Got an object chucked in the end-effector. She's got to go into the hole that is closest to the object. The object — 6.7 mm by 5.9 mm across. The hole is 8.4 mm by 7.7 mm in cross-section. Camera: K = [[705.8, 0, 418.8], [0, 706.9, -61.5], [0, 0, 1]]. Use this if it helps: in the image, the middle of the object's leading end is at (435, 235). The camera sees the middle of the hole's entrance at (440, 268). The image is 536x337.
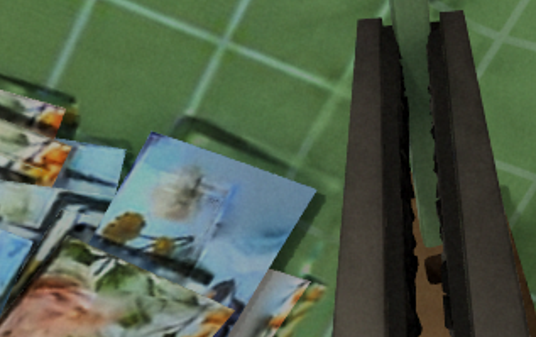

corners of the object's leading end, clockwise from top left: (419, 227), (445, 220), (452, 243), (425, 251)
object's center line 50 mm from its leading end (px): (422, 127)
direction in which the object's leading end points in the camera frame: [0.06, 0.71, 0.70]
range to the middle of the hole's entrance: 21.7 cm
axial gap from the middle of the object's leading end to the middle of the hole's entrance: 31.2 mm
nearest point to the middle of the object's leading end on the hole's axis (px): (436, 223)
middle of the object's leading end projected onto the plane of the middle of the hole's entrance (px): (439, 278)
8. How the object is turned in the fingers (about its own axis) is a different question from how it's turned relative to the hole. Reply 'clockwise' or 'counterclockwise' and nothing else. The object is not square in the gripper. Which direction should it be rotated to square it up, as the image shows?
clockwise
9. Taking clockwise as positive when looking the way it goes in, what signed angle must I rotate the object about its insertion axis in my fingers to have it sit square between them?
11°
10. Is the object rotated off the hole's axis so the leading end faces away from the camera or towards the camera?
towards
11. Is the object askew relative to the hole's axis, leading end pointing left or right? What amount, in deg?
right, 1°
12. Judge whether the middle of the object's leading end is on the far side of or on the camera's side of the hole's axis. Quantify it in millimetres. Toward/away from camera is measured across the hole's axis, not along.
camera's side, 2.8 mm
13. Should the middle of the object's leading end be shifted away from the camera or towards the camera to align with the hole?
away
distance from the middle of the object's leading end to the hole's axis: 2.8 mm
